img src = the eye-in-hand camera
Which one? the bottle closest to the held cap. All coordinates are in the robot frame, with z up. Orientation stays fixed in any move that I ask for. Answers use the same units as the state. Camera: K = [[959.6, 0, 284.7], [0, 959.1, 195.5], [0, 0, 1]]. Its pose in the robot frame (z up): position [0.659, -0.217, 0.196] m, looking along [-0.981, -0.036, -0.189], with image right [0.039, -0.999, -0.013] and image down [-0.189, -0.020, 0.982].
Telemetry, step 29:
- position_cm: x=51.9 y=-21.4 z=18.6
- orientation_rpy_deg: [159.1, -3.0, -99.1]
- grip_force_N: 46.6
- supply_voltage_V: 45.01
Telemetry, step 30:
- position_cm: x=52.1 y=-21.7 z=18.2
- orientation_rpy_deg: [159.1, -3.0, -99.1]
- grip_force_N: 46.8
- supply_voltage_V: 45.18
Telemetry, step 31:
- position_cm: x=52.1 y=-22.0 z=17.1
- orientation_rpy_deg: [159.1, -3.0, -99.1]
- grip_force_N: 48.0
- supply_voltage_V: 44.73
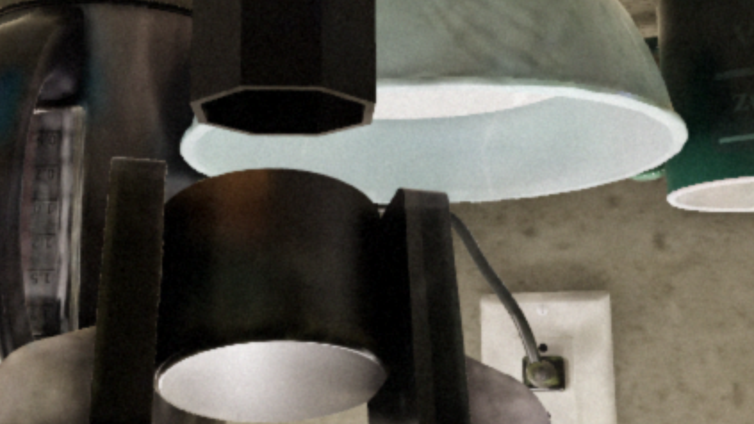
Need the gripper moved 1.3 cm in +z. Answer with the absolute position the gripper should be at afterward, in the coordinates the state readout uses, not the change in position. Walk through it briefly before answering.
Now at x=52.1 y=-22.0 z=17.1
Move by x=0.0 y=0.0 z=1.3
x: 52.1 + 0.0 = 52.1
y: -22.0 + 0.0 = -22.0
z: 17.1 + 1.3 = 18.4
Final answer: x=52.1 y=-22.0 z=18.4
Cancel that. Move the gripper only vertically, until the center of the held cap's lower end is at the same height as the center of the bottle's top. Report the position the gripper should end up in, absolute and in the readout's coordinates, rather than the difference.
x=52.1 y=-22.0 z=15.5
